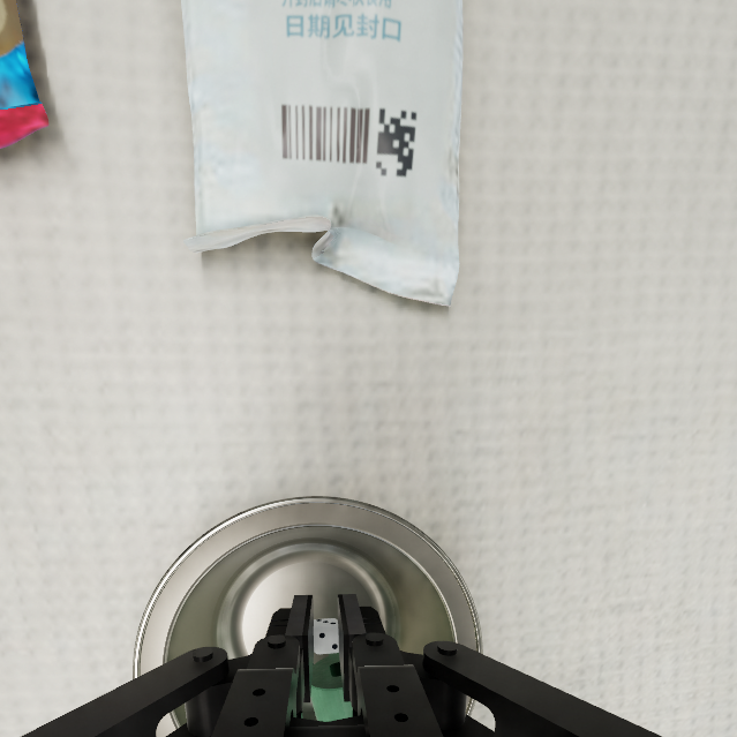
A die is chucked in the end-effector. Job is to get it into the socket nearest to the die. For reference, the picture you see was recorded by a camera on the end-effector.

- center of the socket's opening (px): [345, 666]
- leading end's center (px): [326, 649]
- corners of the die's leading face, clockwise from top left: [310, 645], [337, 643], [343, 654], [314, 656]
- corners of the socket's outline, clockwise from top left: [328, 664], [357, 656], [363, 668], [332, 678]
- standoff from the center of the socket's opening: 9.5 mm
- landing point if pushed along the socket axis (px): [332, 671]
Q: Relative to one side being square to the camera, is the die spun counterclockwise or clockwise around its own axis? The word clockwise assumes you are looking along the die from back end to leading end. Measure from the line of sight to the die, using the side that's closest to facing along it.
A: counterclockwise
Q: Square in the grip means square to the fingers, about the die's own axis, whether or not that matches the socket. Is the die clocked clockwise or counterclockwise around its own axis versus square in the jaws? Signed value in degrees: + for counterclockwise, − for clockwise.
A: 9
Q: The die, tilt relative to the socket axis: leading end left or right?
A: left
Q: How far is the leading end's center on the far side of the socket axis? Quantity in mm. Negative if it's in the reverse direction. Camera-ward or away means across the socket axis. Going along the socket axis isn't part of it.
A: -1.3
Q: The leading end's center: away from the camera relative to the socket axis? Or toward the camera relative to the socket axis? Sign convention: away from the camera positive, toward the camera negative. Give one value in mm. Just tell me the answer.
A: -1.3
